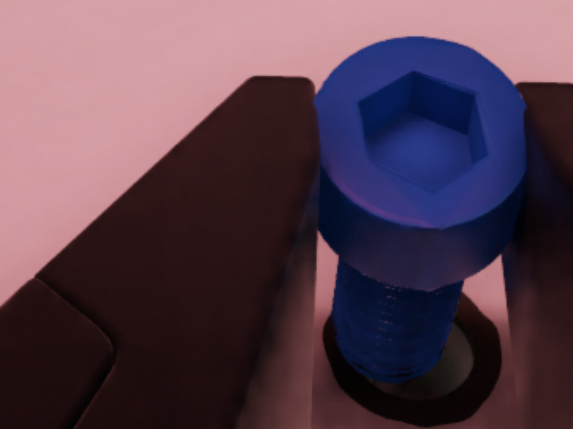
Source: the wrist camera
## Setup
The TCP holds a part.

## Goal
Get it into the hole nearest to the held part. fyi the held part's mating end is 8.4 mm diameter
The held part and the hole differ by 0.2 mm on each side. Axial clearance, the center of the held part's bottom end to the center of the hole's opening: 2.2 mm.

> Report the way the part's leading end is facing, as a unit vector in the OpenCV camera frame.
[0.00, 0.61, 0.79]
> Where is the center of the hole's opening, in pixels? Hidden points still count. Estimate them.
(412, 346)
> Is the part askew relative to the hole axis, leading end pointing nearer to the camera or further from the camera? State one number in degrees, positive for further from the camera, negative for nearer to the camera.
14
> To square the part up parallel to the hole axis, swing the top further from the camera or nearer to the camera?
Further
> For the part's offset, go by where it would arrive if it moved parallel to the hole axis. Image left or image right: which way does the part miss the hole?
Image left
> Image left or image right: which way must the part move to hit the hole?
Image right
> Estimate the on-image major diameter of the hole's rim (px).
126 px
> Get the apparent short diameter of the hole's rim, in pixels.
101 px
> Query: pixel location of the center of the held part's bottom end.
(389, 327)
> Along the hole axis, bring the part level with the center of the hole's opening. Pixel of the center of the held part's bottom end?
(386, 345)
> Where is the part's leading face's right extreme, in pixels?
(448, 338)
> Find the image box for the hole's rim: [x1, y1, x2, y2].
[351, 297, 474, 399]
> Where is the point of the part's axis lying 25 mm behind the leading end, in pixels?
(418, 155)
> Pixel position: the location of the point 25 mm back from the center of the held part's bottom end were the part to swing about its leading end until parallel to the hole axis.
(424, 74)
